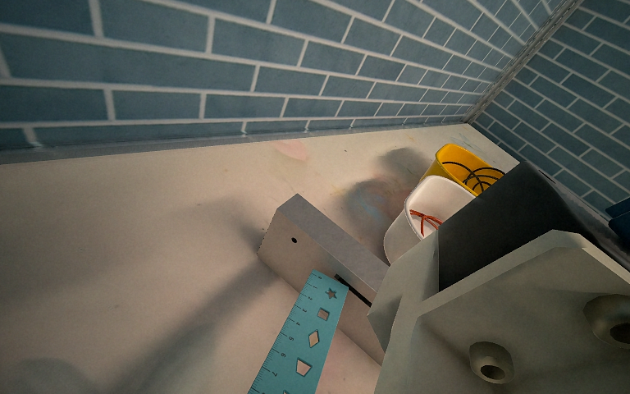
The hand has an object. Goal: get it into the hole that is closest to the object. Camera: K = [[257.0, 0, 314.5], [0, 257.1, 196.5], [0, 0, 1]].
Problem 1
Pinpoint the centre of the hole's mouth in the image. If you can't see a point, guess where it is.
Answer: [356, 292]
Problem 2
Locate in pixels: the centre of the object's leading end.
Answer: [330, 278]
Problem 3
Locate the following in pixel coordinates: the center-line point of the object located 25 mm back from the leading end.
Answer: [319, 304]
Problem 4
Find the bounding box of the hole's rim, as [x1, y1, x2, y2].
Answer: [337, 276, 375, 309]
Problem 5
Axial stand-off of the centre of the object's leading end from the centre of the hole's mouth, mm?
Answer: 3.4 mm
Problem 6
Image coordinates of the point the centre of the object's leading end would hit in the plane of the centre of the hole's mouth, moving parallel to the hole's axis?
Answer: [332, 275]
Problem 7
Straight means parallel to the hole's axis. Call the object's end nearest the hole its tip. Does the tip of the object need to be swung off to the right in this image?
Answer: Yes.
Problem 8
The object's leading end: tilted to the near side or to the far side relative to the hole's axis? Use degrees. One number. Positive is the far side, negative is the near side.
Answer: 7
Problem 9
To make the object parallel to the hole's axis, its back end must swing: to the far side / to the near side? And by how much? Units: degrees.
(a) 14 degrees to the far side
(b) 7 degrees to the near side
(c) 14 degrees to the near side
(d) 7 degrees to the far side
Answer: d
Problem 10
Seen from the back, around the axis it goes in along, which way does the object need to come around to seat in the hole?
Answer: Clockwise
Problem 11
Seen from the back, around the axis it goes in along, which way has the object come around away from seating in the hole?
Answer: Counterclockwise
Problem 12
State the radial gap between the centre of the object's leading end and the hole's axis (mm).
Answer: 20.9
